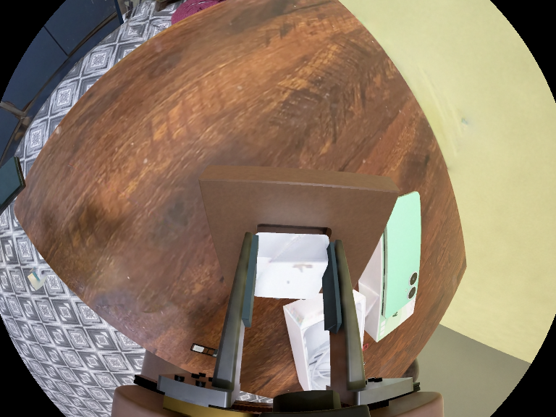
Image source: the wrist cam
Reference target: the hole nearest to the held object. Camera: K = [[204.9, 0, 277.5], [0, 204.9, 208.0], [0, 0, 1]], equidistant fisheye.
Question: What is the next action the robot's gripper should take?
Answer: It's lined up and straight, so slide it straight in.
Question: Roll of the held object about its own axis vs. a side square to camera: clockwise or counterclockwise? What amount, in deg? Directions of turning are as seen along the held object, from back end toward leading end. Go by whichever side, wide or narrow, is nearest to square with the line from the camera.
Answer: clockwise, 1°
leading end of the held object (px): x=288, y=254
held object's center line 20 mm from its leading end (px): x=287, y=280
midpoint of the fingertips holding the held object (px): x=292, y=248
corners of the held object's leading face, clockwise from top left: x=251, y=230, x=327, y=232, x=317, y=273, x=256, y=271
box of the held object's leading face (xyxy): [251, 230, 327, 273]
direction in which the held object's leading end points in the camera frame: [0.06, -0.61, 0.79]
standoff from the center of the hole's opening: 2.8 mm
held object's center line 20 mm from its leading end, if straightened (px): x=287, y=280
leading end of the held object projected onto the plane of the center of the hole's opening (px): x=288, y=251
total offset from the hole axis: 0.7 mm
